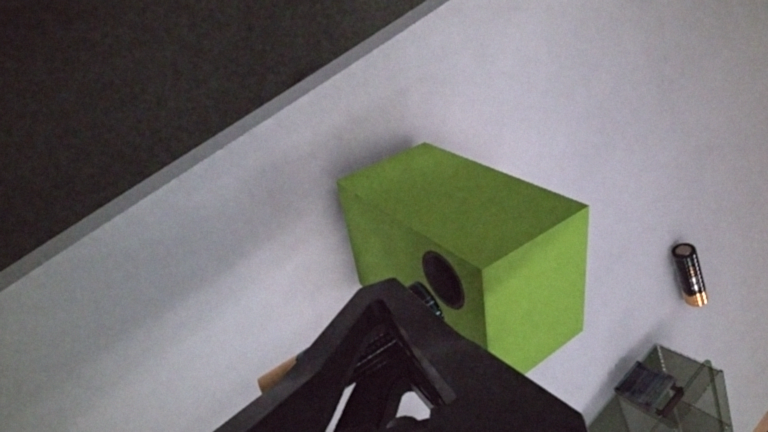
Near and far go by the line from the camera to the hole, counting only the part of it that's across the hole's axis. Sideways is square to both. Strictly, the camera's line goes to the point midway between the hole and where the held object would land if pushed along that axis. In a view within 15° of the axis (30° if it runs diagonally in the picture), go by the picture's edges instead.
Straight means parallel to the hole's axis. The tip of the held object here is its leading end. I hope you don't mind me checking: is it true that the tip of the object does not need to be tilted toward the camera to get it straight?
Yes

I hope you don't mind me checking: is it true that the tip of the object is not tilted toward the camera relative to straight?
No

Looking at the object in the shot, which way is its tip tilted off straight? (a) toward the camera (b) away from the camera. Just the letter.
a

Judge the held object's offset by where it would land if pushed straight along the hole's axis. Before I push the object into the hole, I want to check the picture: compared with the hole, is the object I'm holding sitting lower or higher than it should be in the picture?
lower

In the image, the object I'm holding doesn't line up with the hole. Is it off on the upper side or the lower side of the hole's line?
lower

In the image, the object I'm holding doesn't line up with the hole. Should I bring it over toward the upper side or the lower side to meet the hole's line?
upper

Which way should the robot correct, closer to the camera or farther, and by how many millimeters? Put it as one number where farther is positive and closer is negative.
+3.5 mm

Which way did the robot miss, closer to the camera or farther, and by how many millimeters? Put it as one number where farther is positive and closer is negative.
-3.5 mm

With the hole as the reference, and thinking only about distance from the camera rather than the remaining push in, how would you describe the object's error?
Closer to the camera than the target
